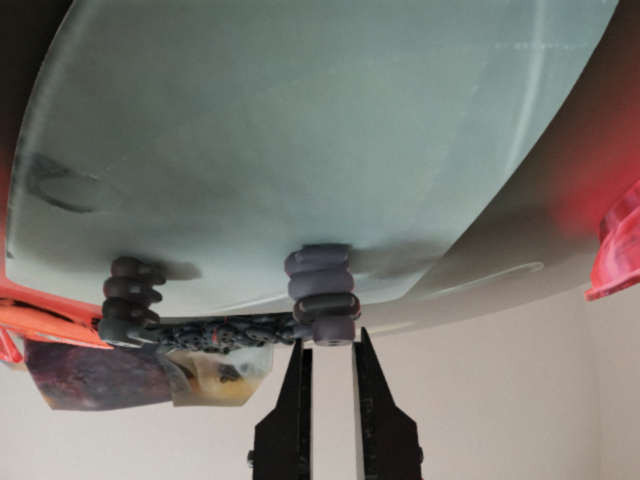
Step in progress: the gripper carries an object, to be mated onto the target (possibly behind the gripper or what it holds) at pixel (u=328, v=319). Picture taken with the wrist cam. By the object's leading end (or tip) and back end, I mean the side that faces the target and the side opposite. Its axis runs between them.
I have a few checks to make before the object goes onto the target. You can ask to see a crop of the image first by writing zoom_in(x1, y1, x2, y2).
zoom_in(260, 260, 400, 400)
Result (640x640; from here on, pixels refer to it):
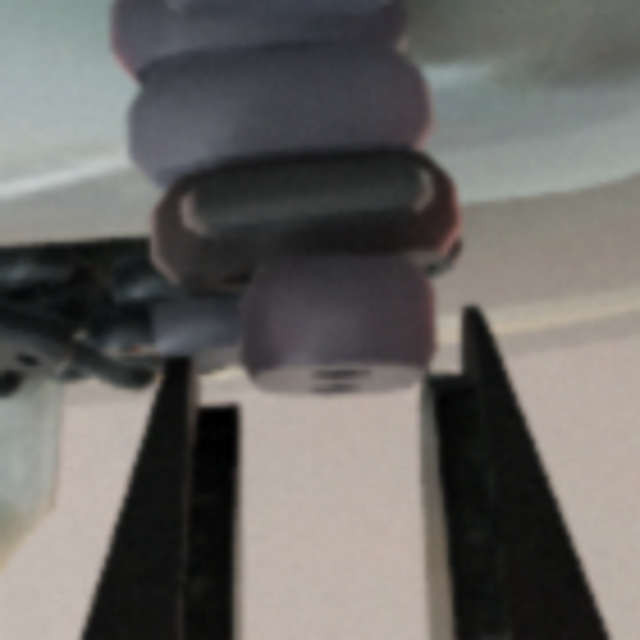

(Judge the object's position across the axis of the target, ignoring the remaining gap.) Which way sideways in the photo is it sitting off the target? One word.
right

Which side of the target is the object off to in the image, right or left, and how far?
Right, 1.6 mm

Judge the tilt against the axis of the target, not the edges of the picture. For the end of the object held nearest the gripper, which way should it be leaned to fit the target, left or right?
right

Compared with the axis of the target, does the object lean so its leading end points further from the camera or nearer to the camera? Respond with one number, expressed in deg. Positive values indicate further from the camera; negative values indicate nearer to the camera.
2

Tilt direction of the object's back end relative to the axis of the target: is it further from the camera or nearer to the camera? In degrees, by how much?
2° nearer
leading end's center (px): (335, 282)
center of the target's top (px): (311, 272)
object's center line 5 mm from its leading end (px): (337, 351)
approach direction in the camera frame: [-0.10, -0.90, 0.43]
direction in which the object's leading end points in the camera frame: [-0.01, -0.89, 0.46]

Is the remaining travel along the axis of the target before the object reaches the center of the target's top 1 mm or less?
yes
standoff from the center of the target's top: 0.9 mm
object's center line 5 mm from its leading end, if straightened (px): (343, 351)
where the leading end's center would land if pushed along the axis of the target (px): (334, 270)
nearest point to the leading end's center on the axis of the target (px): (312, 284)
